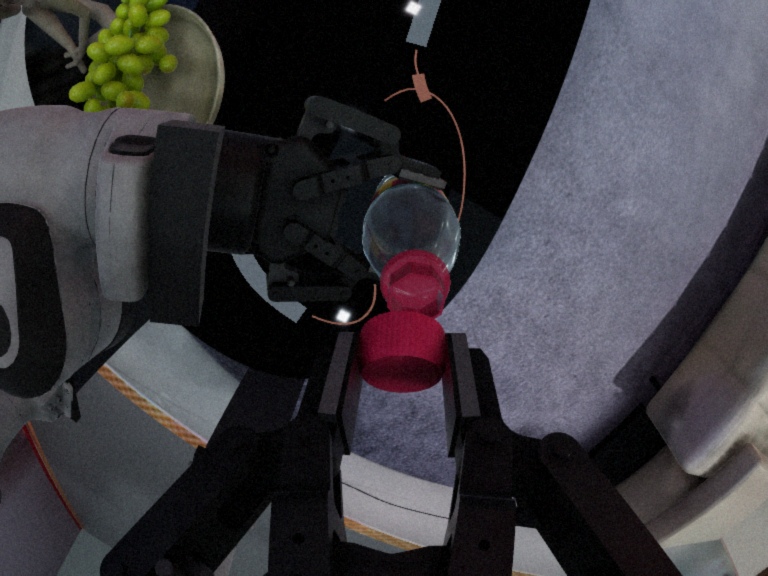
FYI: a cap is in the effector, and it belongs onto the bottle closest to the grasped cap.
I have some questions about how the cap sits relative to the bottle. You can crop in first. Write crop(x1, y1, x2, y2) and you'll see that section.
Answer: crop(310, 250, 490, 430)
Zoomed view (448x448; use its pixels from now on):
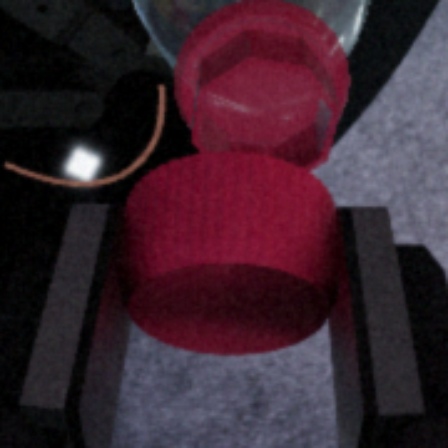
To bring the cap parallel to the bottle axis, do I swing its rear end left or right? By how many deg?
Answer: Right, 1°
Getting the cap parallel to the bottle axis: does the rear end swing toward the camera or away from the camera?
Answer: Toward
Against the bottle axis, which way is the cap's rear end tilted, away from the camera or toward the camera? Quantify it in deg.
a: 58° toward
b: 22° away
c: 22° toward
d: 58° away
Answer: b
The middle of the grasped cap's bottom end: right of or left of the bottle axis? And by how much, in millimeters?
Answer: Left, 5 mm
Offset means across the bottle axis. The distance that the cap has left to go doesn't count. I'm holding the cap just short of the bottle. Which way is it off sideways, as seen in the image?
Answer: Left.
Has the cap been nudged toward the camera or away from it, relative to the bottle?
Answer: Away from it
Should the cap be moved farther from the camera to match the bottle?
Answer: No
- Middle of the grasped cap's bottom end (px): (230, 215)
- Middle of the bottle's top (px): (264, 126)
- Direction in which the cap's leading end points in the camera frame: [0.05, -0.75, 0.66]
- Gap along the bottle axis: 21 mm
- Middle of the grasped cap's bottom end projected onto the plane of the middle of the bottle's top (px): (231, 143)
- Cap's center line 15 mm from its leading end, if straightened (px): (229, 279)
